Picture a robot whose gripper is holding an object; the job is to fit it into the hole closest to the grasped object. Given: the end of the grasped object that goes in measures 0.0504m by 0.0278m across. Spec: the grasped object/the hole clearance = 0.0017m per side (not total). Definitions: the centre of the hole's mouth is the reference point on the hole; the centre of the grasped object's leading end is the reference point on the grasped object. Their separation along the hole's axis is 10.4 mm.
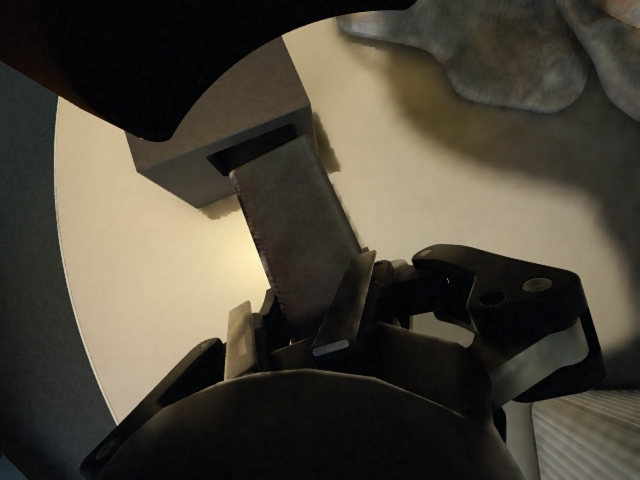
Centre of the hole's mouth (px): [256, 151]
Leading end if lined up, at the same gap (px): [262, 166]
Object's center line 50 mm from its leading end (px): [304, 235]
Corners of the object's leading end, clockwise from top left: [227, 171], [305, 131], [316, 152], [248, 187]
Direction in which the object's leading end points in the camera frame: [-0.38, -0.89, 0.25]
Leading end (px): [274, 161]

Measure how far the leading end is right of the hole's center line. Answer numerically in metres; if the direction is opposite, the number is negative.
0.0076

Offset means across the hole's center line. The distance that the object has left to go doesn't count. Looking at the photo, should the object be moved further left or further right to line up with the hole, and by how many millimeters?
Further left, 7.6 mm
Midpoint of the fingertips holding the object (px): [326, 281]

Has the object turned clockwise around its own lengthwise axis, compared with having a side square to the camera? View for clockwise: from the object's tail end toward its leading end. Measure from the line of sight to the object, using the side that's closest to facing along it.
No

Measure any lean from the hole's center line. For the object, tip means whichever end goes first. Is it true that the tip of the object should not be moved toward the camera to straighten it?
No

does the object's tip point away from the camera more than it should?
yes

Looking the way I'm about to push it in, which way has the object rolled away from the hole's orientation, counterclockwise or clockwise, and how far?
Counterclockwise, 9°.

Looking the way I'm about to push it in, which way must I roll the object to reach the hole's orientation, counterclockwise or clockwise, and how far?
Clockwise, 9°.
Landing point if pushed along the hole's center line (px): [268, 146]
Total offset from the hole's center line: 0.0076 m
